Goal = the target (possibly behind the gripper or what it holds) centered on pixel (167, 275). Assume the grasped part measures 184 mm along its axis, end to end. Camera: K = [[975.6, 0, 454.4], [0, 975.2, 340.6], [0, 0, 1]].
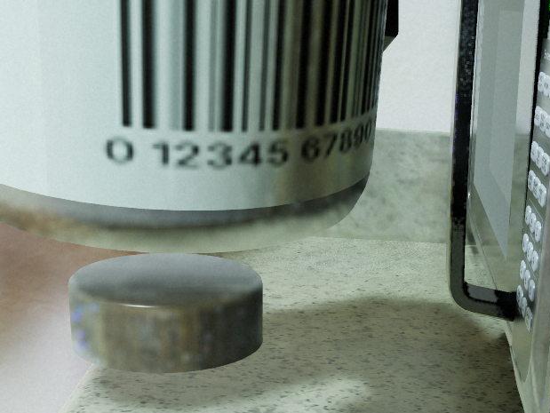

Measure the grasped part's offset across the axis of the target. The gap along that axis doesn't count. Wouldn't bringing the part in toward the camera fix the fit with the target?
No
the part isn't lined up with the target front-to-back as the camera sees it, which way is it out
forward, toward the camera
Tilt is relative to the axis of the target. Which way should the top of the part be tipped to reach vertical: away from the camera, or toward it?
away
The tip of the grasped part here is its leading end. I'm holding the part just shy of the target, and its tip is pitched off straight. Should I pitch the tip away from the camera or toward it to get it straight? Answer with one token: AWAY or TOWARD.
TOWARD
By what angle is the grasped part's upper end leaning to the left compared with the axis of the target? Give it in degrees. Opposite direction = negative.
-1
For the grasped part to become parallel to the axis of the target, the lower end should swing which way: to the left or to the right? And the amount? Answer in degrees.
right, 1 degree
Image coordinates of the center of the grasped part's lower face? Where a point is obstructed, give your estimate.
(167, 184)
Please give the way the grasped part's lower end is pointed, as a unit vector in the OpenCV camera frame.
[-0.13, 0.89, 0.44]
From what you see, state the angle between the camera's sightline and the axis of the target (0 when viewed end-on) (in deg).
73 degrees
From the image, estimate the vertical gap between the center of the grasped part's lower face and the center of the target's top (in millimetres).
13.2 mm
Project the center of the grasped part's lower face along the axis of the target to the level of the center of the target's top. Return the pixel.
(169, 280)
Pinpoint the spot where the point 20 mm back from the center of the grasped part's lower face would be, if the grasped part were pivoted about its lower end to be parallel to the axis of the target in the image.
(164, 26)
